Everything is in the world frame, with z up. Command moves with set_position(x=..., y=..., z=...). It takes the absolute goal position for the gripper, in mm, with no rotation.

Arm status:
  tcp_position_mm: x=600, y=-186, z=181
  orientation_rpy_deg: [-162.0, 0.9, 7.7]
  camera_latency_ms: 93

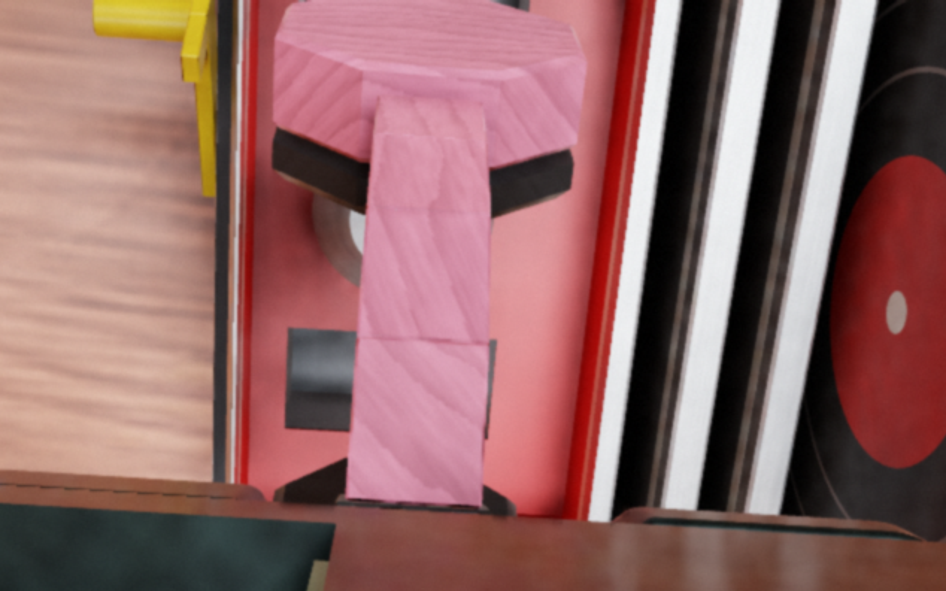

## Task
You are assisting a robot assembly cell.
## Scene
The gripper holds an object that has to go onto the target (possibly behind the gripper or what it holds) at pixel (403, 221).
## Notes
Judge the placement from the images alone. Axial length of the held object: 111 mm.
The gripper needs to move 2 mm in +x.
set_position(x=602, y=-186, z=181)
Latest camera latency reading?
93 ms
